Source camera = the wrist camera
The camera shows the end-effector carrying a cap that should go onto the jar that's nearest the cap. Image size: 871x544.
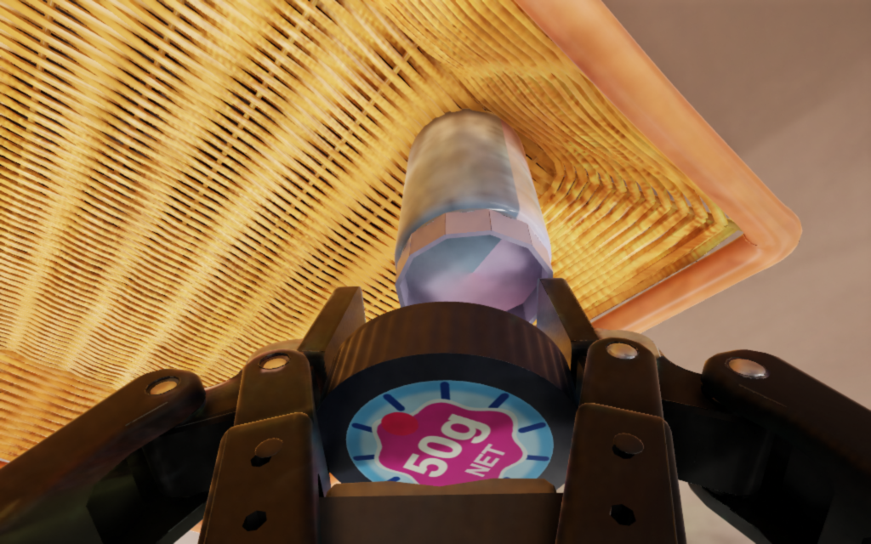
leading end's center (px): [448, 394]
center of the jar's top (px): [473, 293]
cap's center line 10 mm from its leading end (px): [448, 434]
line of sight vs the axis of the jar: 45°
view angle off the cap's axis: 50°
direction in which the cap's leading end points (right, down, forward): [0.04, -0.56, 0.82]
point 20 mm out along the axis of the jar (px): [477, 349]
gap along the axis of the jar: 3.68 cm
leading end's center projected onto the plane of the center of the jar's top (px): [449, 278]
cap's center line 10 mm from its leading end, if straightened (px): [448, 438]
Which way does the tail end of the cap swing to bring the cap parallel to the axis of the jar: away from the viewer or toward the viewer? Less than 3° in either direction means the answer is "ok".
away
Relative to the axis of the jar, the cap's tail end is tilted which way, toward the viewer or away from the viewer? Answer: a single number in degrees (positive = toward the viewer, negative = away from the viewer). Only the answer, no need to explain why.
8
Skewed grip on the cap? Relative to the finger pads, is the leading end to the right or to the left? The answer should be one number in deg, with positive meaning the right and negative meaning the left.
1
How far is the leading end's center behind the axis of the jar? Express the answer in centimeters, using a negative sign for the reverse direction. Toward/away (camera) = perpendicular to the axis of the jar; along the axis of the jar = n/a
-0.64
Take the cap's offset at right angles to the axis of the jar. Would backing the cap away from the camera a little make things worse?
No
